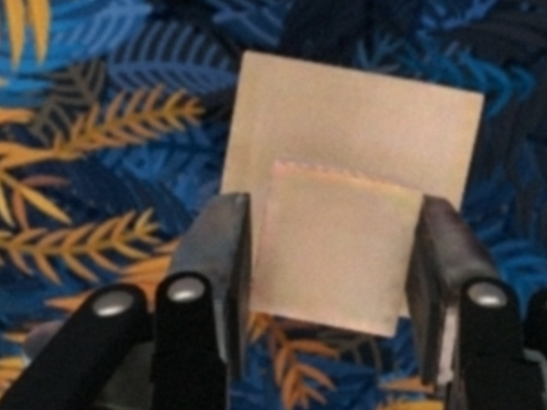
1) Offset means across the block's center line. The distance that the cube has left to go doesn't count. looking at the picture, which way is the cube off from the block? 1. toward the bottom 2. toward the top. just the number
1
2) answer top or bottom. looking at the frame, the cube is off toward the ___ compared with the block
bottom
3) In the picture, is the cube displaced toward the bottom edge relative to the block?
Yes
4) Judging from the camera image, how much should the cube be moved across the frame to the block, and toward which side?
4.2 mm toward the right
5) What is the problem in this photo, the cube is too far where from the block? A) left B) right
A
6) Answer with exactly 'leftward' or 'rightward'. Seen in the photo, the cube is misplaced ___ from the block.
leftward
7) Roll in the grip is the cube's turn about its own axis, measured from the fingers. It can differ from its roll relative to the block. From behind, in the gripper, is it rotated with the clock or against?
with
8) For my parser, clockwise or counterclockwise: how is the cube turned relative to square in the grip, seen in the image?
clockwise
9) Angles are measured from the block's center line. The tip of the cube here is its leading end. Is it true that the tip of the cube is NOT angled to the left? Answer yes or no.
yes
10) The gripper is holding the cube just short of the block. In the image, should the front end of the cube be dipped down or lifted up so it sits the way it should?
up
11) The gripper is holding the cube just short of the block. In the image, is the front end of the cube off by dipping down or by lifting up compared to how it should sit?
down
